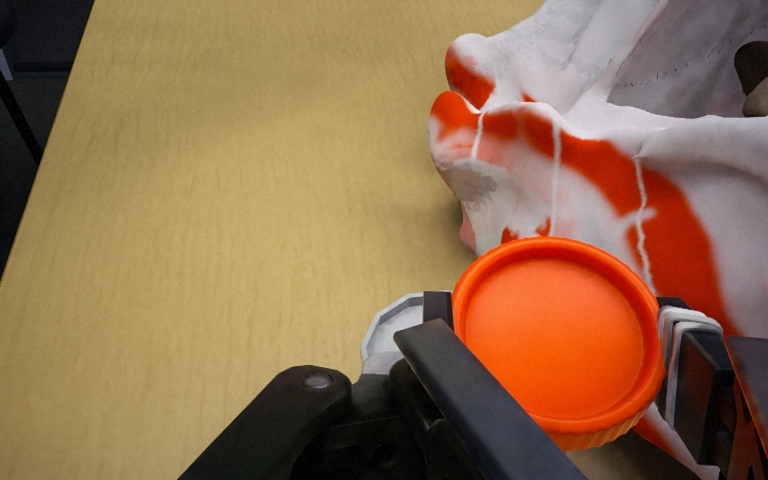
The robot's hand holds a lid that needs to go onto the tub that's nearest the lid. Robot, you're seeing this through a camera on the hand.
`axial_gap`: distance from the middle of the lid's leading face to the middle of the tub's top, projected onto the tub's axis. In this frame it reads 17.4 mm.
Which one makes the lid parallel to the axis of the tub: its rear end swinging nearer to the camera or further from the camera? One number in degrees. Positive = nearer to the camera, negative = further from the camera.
-11.9
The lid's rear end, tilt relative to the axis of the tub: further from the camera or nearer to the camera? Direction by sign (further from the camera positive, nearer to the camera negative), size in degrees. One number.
-11.9
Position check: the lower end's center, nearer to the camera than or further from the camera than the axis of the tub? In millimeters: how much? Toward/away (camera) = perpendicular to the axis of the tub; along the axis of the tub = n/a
0 mm
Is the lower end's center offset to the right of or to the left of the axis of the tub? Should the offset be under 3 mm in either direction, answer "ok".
Right
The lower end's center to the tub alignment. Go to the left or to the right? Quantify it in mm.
Left, 24 mm
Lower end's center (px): (549, 344)
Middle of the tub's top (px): (446, 354)
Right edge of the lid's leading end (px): (659, 378)
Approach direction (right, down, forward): [-0.06, 0.71, 0.71]
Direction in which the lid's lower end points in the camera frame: [0.03, 0.56, 0.83]
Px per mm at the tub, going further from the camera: 3.1
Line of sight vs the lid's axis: 27.9°
